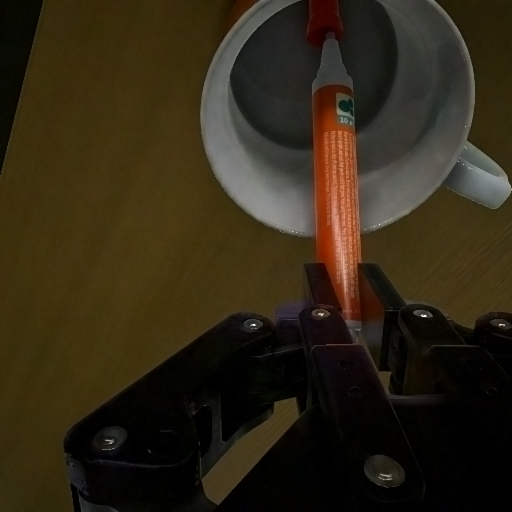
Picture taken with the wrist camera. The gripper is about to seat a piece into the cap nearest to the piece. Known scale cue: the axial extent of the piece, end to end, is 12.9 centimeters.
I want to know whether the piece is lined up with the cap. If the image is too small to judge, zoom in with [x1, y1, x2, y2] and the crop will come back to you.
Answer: [290, 10, 390, 110]
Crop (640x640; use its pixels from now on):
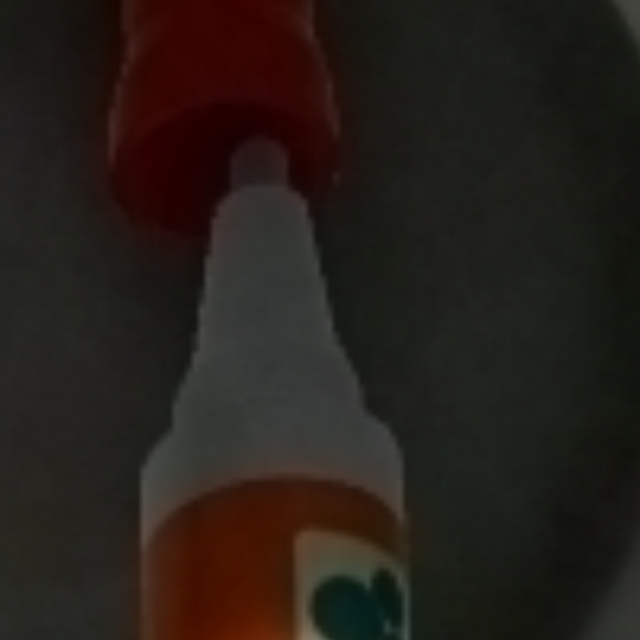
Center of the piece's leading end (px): (257, 149)
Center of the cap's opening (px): (223, 170)
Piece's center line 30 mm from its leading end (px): (272, 548)
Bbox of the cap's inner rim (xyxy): [128, 101, 320, 235]
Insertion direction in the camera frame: [0.01, -0.97, 0.25]
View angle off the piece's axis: 50.3°

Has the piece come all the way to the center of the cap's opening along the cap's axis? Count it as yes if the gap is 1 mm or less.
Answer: Yes
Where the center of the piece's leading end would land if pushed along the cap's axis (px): (257, 148)

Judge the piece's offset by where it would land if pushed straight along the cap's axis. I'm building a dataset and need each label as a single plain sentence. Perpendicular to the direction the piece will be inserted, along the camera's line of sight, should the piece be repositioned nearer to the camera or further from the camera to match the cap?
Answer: It should be repositioned further from the camera.

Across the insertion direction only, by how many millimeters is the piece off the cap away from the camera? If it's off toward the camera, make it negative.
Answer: -1.7 mm

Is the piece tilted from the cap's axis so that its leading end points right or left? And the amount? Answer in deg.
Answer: Right, 0.1°
